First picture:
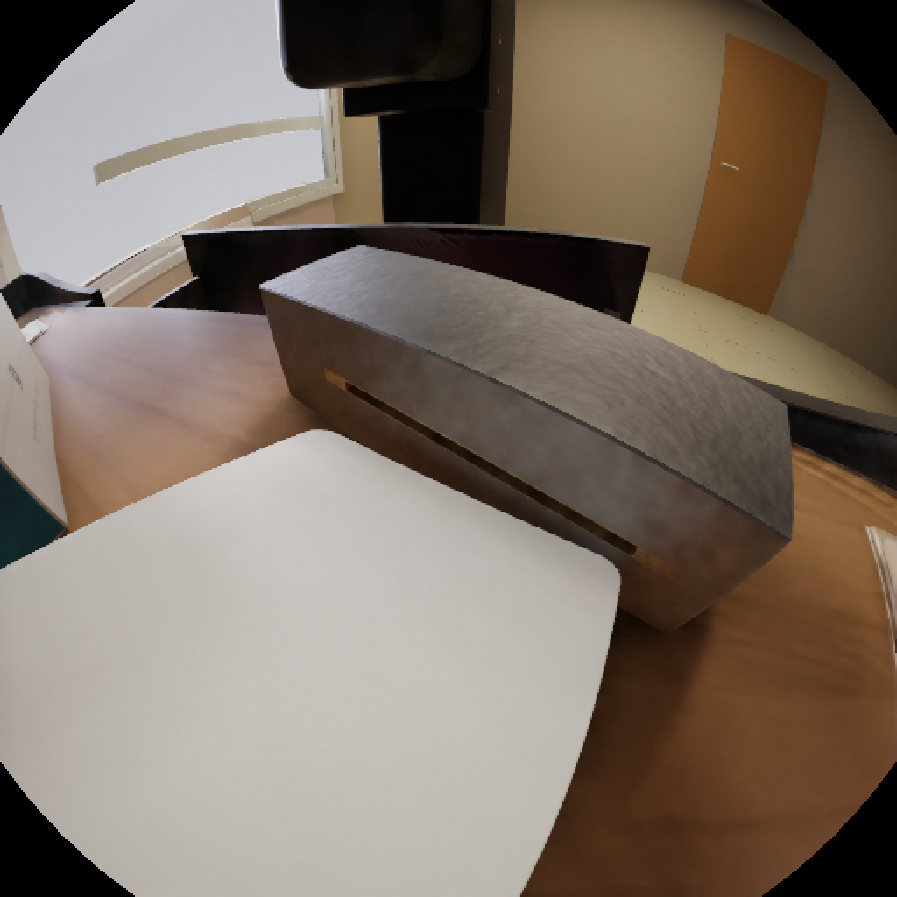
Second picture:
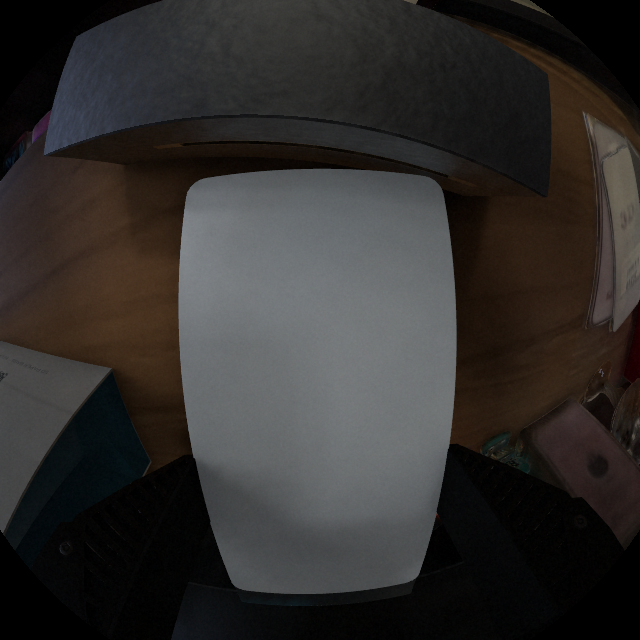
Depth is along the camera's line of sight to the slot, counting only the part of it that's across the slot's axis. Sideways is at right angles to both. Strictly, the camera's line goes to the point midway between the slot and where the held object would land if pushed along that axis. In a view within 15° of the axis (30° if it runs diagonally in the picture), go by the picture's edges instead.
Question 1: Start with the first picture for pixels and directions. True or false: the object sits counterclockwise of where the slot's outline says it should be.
True.
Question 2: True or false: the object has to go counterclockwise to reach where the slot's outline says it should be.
False.
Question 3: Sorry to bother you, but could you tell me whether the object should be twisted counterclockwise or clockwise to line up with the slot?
Clockwise
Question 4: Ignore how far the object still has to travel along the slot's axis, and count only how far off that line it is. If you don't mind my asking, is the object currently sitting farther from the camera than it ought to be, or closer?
farther
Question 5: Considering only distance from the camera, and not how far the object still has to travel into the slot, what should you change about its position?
Move it closer to the camera
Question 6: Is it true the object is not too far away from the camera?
No
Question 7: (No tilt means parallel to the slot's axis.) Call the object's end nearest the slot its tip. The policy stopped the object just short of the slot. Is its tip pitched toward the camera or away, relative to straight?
Its tip is pitched away from the camera.
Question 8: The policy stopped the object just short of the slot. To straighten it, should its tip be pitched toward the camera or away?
Its tip should be pitched toward the camera.
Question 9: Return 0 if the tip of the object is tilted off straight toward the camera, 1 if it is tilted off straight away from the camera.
1
